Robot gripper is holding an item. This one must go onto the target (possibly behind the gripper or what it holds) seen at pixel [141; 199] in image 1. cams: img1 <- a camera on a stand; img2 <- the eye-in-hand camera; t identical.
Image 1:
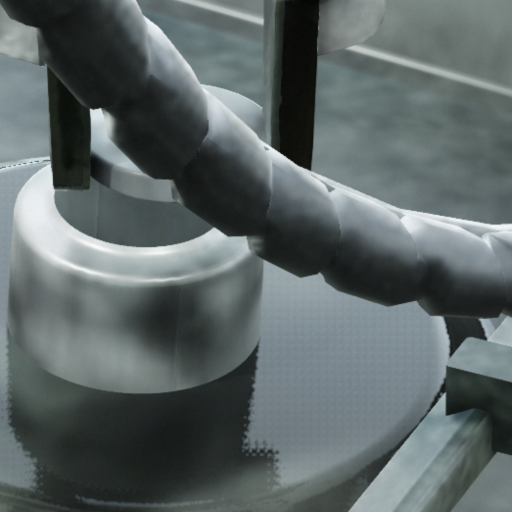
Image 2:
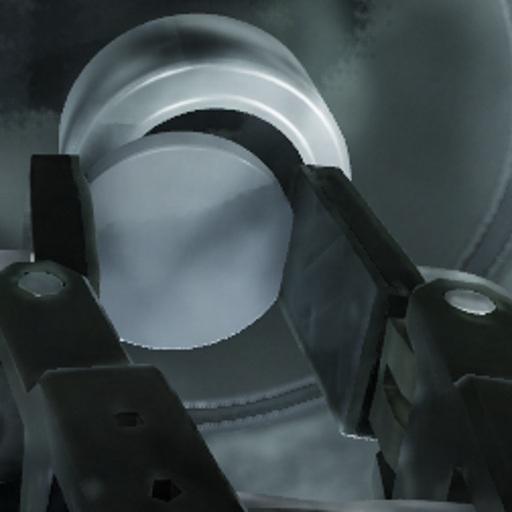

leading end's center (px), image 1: (177, 156)
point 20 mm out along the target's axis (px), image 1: (146, 102)
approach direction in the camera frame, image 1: [-0.06, 0.84, 0.54]
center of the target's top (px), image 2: (208, 201)
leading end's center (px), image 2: (172, 234)
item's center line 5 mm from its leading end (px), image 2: (178, 250)
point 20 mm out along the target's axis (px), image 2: (228, 261)
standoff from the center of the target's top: 7.7 mm
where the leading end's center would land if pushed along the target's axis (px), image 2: (167, 211)
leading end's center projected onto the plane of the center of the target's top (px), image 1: (174, 193)
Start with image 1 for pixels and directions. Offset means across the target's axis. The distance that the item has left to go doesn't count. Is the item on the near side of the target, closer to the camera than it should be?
No
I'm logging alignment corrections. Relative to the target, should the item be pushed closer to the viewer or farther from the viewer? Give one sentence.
It should be pushed closer to the viewer.
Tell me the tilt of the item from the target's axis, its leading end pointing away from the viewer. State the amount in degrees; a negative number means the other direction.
-2
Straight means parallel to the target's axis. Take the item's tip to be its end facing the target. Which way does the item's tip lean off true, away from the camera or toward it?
Toward
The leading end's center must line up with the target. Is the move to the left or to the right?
left
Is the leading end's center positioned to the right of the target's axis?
yes
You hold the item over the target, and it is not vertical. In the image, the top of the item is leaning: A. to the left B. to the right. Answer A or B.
A
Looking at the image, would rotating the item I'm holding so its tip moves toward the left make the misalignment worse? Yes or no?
No
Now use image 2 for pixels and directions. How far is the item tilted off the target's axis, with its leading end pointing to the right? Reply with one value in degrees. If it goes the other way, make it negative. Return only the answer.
-2
